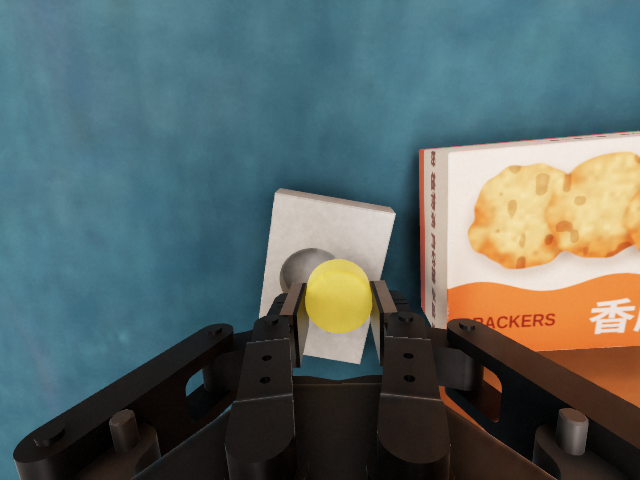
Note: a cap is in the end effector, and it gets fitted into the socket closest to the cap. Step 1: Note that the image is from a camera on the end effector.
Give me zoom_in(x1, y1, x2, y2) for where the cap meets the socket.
zoom_in(230, 160, 450, 380)
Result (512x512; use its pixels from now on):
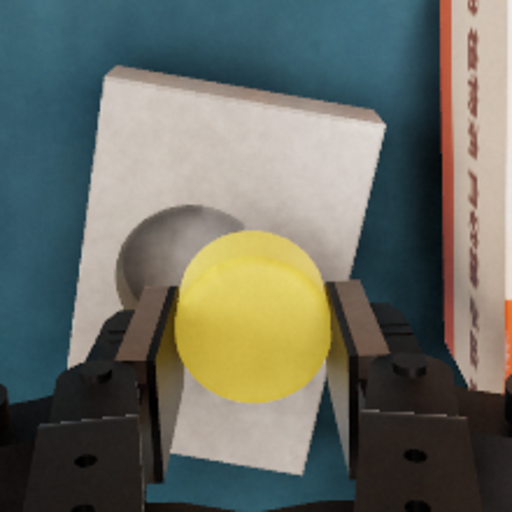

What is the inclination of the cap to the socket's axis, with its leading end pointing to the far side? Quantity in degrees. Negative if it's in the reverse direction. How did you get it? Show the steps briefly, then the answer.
Leading end at [251, 300]
10 mm back along its center line: [252, 318]
If it were straight, that would be at [252, 321]
The difference has a component of 2.6 px to the near side
At about 4.53 px/mm, that's 2.6 / 4.53 = 0.6 mm
Its rear end leans asin(0.6 / 10) = 3° that way, so its leading end points to the far side
Answer: 3

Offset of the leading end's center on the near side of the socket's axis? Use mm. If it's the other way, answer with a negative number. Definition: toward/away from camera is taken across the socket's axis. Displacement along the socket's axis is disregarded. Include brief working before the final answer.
Leading end at [251, 300], socket at [192, 279]
Gap along the axis ≈ 11.6 mm
Pushed straight in, it lands at [251, 278]
Its miss has a component of 5.0 px to the near side
Scale that way ≈ 4.05 px/mm
Offset = 5.0 / 4.05 = 1.2 mm
Answer: 1.2

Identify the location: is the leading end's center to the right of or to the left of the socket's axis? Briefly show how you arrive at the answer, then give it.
Leading end at [251, 300], socket at [192, 279]
Gap along the axis ≈ 11.6 mm
Pushed straight in, it lands at [251, 278]
Its miss has a component of 58.6 px right
Scale that way ≈ 4.38 px/mm
Offset = 58.6 / 4.38 = 13.4 mm
Answer: Right

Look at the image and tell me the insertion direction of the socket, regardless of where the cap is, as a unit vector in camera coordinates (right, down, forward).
[0.04, -0.28, 0.96]

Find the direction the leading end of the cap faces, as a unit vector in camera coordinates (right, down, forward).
[0.04, -0.23, 0.97]
